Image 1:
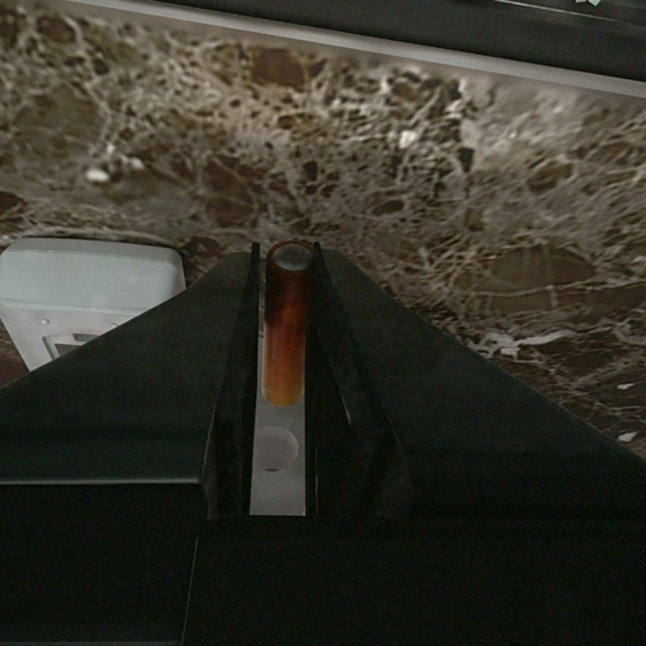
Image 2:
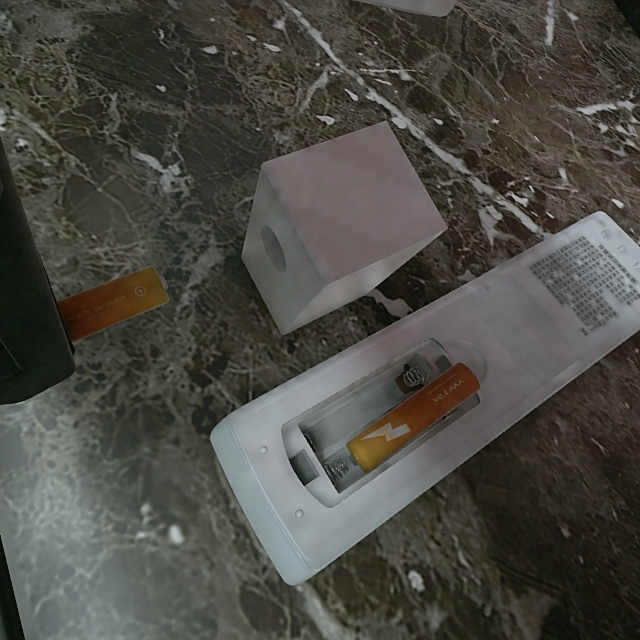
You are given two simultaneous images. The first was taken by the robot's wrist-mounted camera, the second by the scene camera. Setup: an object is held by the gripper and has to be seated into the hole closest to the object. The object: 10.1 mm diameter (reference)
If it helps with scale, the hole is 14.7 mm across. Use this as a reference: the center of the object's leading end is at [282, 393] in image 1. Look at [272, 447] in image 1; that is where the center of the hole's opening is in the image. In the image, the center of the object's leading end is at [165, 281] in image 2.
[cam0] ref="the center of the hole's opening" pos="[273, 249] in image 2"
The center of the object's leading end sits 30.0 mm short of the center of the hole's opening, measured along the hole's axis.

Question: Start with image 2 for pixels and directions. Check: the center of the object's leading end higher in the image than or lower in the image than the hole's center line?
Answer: Higher

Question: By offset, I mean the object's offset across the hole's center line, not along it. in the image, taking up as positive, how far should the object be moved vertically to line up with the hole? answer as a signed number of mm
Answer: -2.9 mm

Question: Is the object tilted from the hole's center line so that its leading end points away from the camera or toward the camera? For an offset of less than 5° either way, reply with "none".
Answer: none

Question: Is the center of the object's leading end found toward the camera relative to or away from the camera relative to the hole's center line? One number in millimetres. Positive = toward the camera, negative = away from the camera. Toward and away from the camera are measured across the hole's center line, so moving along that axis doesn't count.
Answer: 1.0

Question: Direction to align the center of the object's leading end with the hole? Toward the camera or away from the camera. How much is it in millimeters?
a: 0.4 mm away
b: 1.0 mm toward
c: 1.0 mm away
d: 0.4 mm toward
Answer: c
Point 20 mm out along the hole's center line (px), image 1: [274, 408]
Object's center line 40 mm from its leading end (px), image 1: [292, 270]
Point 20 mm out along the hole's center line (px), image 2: [206, 277]
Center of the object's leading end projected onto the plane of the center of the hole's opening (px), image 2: [270, 238]
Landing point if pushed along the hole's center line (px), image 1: [278, 455]
